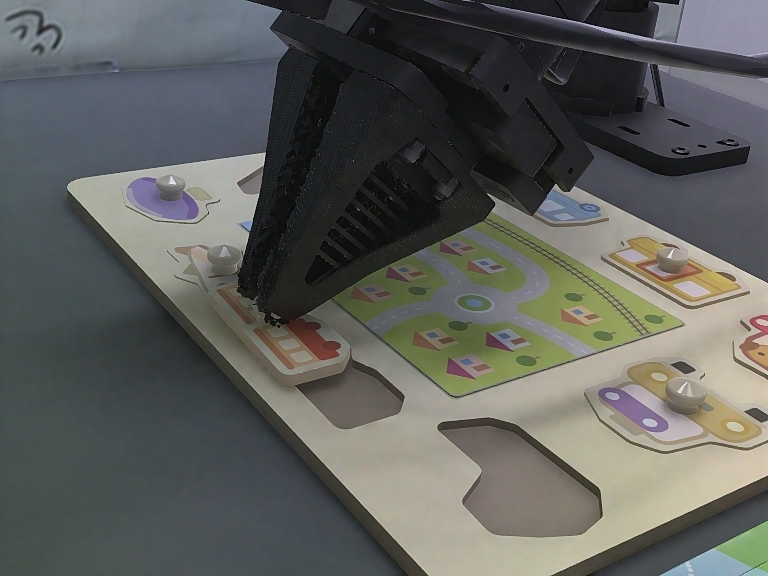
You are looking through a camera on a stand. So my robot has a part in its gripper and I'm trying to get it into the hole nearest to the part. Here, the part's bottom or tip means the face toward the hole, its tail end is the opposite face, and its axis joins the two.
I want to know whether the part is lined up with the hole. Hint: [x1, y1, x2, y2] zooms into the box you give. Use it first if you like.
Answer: [90, 120, 540, 570]
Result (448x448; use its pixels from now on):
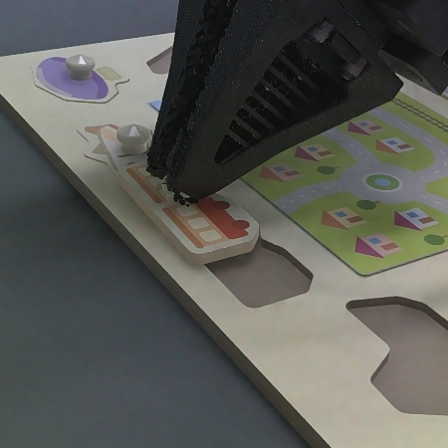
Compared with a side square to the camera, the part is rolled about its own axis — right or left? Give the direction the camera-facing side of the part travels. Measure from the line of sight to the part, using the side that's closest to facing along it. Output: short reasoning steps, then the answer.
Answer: Across its bottom, its midline runs from [150, 218] to [223, 201]
Square to the camera, that would run from [146, 208] to [228, 210]
So it's rolled about 27° right
Answer: right
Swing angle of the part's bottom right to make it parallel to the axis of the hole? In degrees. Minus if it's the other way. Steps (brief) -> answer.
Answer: Bottom at [187, 209]
10 mm back along its center line: [188, 183]
If it were straight, that would be at [188, 183]
The difference has a component of 0.3 px left
At about 3.08 px/mm, that's 0.3 / 3.08 = 0.1 mm
Its tail end leans asin(0.1 / 10) = 1° that way, so its bottom points right
Answer: -1
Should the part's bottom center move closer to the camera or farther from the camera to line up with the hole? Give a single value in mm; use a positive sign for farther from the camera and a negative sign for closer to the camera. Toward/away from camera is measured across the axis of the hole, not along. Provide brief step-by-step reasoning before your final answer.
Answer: Bottom at [187, 209], hole at [235, 247]
Gap along the axis ≈ 1.8 mm
Pushed straight in, it lands at [187, 214]
Its miss has a component of 30.5 px farther from the camera
Scale that way ≈ 1.59 px/mm
Offset = 30.5 / 1.59 = 19.2 mm
Answer: -19.2
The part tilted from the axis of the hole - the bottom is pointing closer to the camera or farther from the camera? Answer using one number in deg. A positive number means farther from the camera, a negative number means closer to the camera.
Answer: 1
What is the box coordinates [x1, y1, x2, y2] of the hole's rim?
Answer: [159, 199, 310, 305]
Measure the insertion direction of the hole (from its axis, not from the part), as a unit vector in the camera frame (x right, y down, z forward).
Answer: [-0.08, 0.89, 0.45]
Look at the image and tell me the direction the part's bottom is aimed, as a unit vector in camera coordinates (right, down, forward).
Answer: [-0.07, 0.88, 0.46]
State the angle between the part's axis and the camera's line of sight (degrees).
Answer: 60°
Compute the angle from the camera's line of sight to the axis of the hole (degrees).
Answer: 58°
